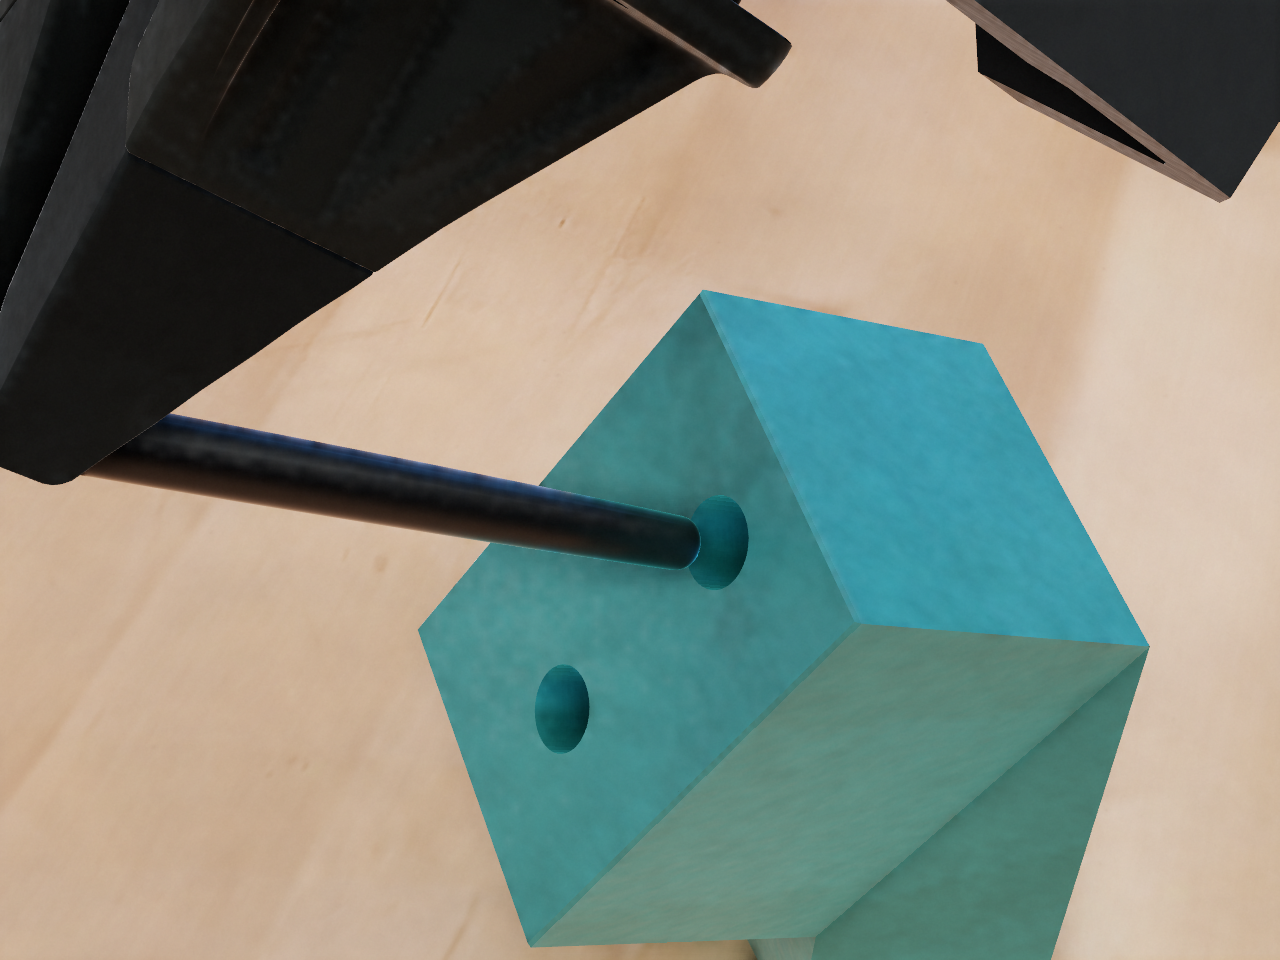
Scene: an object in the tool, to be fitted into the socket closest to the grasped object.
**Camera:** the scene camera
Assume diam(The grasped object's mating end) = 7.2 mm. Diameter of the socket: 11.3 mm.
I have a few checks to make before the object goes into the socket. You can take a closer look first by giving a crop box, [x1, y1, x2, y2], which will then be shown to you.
[470, 370, 840, 740]
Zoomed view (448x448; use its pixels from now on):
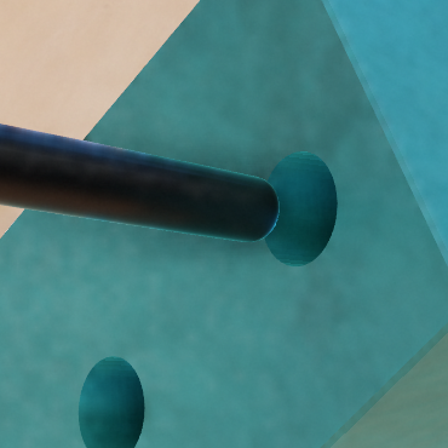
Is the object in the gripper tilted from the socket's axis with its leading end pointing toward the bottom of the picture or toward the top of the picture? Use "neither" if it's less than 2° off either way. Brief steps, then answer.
Leading end at (264, 211)
20 mm back along its center line: (108, 184)
If it were straight, that would be at (102, 195)
The difference has a component of 11.6 px toward the top of the picture
At about 10.68 px/mm, that's 11.6 / 10.68 = 1.1 mm
Its back end leans asin(1.1 / 20) = 3° that way, so its leading end points toward the bottom of the picture
Final answer: Down
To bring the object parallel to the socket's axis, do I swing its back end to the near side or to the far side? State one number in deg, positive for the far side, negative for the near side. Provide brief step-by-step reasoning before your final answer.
Leading end at (264, 211)
20 mm back along its center line: (108, 184)
If it were straight, that would be at (102, 195)
The difference has a component of 4.4 px to the near side
At about 6.46 px/mm, that's 4.4 / 6.46 = 0.7 mm
Its back end leans asin(0.7 / 20) = 2° that way, so its leading end points to the far side
Final answer: 2
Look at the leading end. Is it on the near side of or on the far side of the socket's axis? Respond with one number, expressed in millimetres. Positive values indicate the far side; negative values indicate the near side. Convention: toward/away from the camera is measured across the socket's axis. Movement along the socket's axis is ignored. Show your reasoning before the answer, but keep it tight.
Leading end at (264, 211), socket at (298, 208)
Gap along the axis ≈ 2.0 mm
Pushed straight in, it lands at (279, 213)
Its miss has a component of 18.3 px to the far side
Scale that way ≈ 6.67 px/mm
Offset = 18.3 / 6.67 = 2.7 mm
Final answer: 2.7
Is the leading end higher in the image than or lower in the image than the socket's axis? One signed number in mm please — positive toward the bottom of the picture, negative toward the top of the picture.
0.6
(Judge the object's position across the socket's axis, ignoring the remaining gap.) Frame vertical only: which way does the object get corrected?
Toward the top
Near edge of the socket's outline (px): (336, 212)
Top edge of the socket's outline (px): (304, 151)
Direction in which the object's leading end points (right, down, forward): [0.74, 0.15, 0.65]
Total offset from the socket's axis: 2.8 mm
